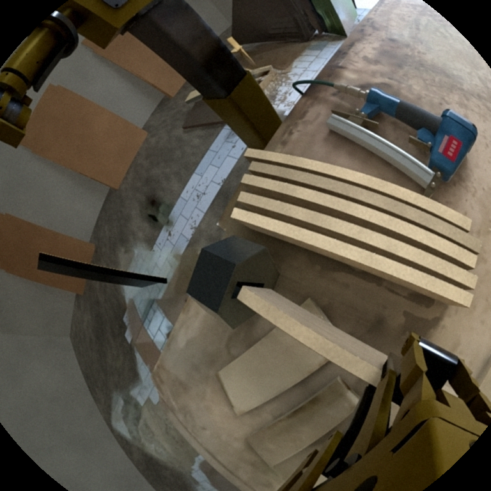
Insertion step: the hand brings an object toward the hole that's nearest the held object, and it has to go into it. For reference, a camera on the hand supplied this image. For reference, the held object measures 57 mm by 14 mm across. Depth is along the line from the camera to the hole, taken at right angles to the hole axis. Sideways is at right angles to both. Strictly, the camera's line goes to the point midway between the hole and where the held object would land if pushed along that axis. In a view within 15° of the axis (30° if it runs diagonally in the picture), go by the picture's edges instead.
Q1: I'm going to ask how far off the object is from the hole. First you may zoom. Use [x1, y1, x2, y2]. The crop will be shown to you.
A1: [190, 200, 420, 430]
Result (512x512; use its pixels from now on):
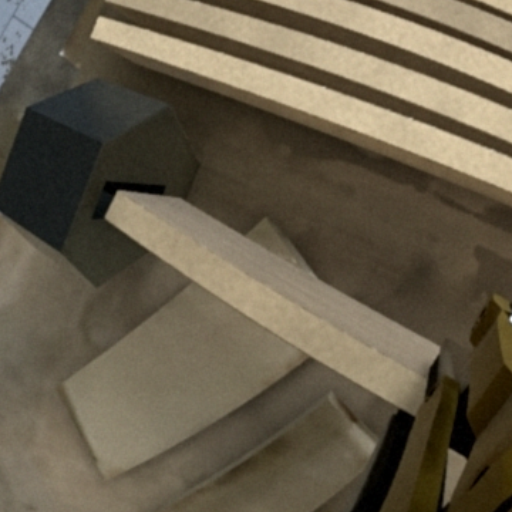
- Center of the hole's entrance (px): (133,200)
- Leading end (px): (145,207)
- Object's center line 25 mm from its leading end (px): (186,234)
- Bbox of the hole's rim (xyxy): [90, 180, 166, 219]
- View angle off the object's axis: 62 degrees
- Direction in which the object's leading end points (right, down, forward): [-0.71, -0.37, 0.60]
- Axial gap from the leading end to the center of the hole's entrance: 7.3 mm
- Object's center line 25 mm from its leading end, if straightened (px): (190,229)
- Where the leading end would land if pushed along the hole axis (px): (132,200)
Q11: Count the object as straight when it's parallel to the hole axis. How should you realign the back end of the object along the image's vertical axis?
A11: Tilt it up
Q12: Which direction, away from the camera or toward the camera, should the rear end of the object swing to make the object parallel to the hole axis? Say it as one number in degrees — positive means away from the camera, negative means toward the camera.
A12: 4
